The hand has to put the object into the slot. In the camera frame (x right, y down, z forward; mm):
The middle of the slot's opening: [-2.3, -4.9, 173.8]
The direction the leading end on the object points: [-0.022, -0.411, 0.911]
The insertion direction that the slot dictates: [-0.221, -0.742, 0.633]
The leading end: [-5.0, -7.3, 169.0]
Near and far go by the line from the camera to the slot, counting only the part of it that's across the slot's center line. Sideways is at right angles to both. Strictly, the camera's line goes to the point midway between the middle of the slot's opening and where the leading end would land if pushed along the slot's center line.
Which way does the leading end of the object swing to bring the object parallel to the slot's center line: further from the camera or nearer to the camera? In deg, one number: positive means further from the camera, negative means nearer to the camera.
-27
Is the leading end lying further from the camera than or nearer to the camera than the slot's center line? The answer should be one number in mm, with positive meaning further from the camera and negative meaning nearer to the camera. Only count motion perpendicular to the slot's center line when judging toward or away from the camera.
-5.7
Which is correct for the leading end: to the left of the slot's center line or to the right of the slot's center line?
Left
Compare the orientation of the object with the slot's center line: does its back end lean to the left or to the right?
Left
